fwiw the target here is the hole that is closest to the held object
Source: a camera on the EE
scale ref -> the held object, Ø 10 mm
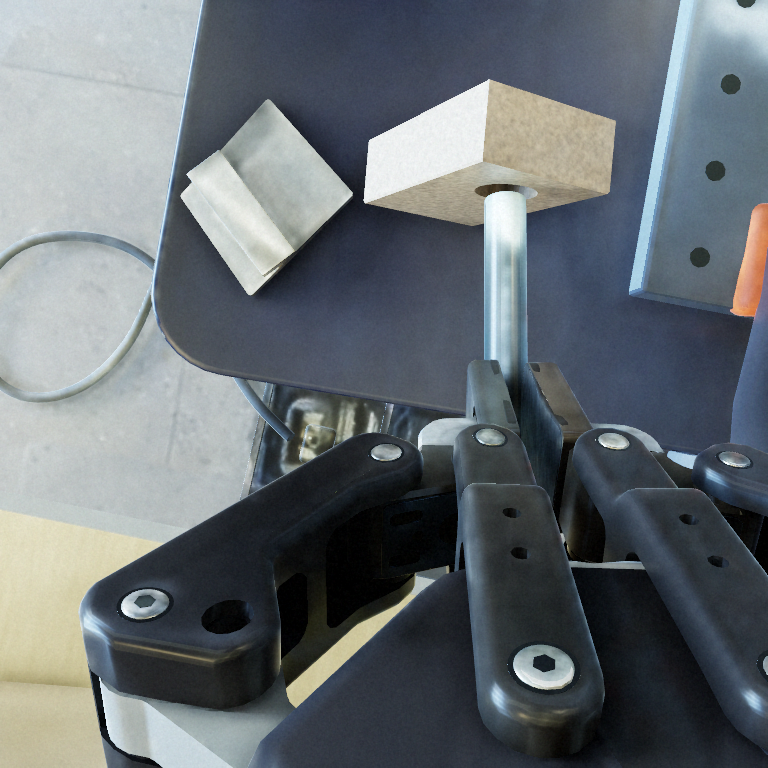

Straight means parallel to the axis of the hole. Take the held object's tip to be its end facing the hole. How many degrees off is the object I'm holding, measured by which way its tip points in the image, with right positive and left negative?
-5°
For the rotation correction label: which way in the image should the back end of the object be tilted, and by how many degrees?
Left, 5°
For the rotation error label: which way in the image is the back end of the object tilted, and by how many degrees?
Right, 5°
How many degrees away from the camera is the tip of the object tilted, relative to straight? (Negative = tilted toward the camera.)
10°
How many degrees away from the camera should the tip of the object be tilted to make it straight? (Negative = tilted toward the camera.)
-10°
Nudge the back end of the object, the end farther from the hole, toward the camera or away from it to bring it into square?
Away from it
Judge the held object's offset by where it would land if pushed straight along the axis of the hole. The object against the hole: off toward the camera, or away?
toward the camera
